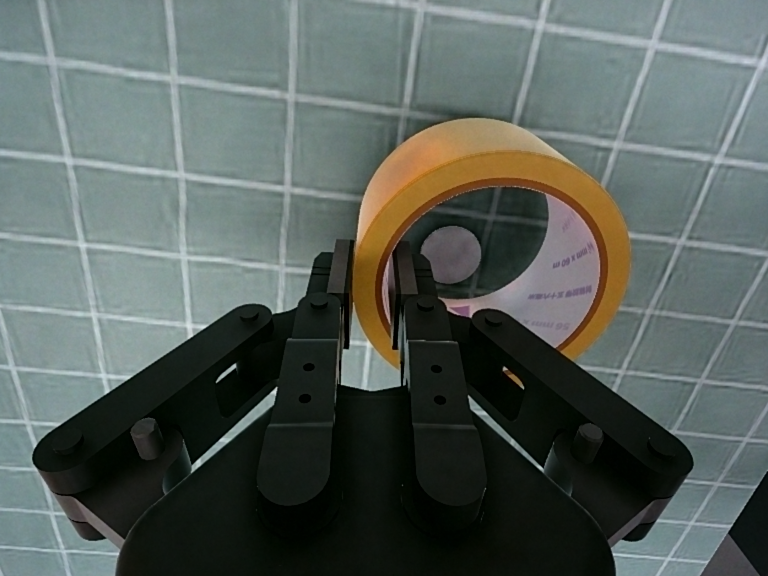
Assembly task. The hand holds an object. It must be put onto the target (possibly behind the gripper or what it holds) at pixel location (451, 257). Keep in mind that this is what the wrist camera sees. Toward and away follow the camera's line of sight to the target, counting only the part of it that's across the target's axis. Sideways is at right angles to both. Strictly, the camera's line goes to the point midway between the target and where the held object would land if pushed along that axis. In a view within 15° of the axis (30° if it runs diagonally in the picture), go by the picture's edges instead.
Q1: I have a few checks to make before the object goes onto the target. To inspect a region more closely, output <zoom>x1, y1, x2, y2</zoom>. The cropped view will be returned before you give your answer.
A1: <zoom>300, 70, 620, 390</zoom>
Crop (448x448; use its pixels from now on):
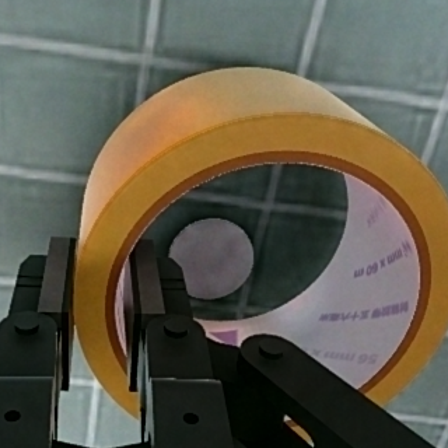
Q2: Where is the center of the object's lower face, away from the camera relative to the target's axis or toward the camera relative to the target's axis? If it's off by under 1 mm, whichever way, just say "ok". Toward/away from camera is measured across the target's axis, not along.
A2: toward
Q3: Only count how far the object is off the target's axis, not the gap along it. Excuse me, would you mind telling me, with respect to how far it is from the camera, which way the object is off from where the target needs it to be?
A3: Too near the camera
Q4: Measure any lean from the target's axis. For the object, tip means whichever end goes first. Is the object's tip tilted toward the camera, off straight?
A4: Yes.
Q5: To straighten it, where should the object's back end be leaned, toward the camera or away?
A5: It should be leaned toward the camera.
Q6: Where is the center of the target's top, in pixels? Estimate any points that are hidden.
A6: (212, 263)
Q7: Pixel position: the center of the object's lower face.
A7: (230, 222)
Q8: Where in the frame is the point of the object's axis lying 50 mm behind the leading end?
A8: (262, 300)
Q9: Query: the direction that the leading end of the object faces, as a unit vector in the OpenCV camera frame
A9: [0.00, -0.50, 0.86]
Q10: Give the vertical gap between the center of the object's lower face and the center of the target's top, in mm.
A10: 3 mm
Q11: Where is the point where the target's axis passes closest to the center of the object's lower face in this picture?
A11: (213, 266)
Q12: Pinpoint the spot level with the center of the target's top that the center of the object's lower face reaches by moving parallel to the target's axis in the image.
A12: (229, 219)
